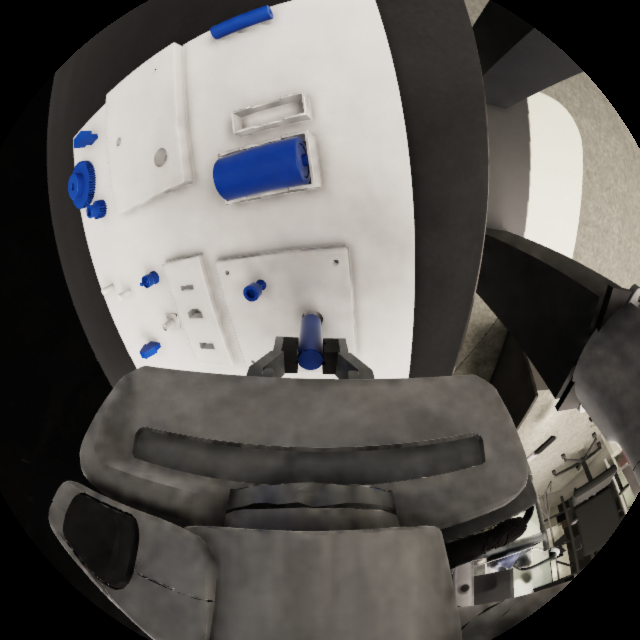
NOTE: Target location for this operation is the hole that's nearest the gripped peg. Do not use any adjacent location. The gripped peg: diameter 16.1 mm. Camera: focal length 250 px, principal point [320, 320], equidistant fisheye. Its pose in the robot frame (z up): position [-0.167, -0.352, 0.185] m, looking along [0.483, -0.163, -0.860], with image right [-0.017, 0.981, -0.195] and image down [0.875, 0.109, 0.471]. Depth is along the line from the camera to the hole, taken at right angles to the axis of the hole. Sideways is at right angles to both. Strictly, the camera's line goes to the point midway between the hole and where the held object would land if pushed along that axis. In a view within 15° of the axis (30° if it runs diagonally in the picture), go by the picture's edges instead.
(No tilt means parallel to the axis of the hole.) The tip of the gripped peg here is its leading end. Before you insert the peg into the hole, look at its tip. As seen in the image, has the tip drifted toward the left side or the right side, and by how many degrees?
The left side, 11.3 degrees

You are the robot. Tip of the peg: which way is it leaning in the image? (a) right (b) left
b

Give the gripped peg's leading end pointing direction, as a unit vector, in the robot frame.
[0.03, -0.22, -0.97]

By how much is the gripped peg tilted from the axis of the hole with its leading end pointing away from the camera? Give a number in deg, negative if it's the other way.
6.4

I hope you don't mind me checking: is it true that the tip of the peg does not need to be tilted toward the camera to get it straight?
No

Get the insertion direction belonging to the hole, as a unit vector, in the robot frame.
[0.00, 0.00, -1.00]

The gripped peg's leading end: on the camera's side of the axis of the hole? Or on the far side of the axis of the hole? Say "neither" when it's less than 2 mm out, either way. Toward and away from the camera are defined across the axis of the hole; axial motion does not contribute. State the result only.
neither

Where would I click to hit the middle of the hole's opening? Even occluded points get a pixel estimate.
[312, 319]

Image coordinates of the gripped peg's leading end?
[310, 322]

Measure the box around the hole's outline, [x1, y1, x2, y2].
[301, 309, 322, 329]

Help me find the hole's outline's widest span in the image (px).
22 px

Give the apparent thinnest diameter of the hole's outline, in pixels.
18 px

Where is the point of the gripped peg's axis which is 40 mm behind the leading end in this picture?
[310, 352]

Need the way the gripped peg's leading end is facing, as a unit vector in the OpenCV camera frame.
[-0.03, -0.46, 0.89]

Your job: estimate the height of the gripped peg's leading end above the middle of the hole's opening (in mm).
5 mm

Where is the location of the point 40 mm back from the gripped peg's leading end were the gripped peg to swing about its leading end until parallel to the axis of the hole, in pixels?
[296, 352]

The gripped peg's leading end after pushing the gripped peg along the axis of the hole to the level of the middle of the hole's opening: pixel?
[312, 320]

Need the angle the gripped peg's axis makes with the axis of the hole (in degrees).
13.0°
